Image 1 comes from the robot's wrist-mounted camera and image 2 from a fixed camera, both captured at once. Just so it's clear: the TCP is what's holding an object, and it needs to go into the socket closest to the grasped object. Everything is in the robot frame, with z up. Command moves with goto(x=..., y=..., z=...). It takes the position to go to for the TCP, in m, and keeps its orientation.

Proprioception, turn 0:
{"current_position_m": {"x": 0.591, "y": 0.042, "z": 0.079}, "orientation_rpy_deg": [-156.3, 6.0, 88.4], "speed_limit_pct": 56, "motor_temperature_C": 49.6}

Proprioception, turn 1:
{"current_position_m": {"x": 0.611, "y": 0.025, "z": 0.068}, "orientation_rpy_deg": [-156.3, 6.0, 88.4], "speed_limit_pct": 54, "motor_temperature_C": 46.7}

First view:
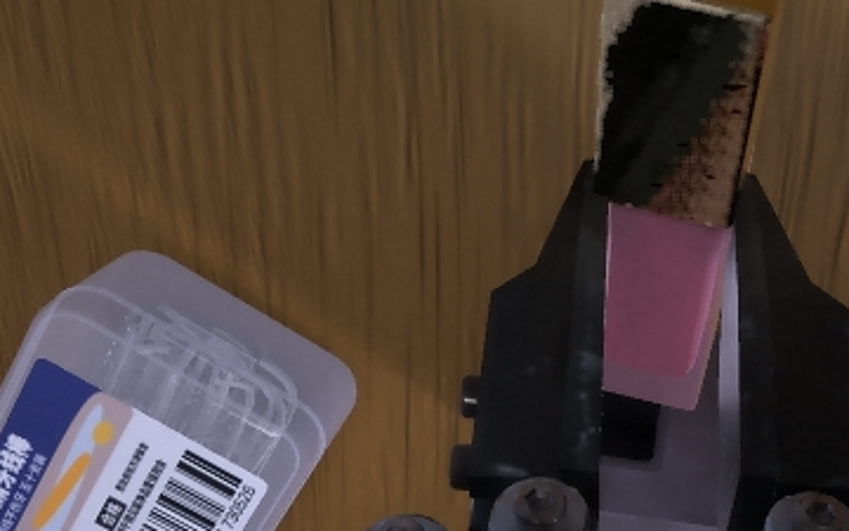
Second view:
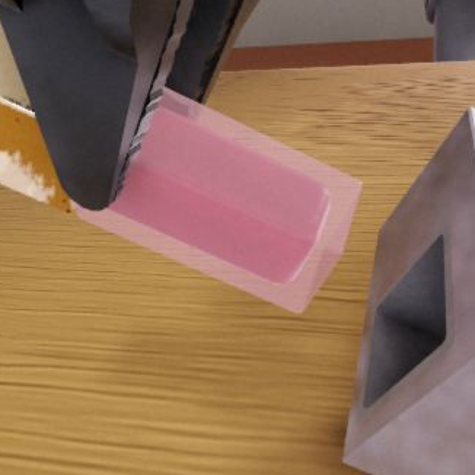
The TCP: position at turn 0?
{"x": 0.591, "y": 0.042, "z": 0.079}

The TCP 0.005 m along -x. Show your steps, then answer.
Now at {"x": 0.611, "y": 0.025, "z": 0.068}
Move by {"x": -0.005, "y": 0.000, "z": 0.000}
x: 0.611 - 0.005 = 0.606
y: 0.025 + 0.000 = 0.025
z: 0.068 + 0.000 = 0.068
So: goto(x=0.606, y=0.025, z=0.068)
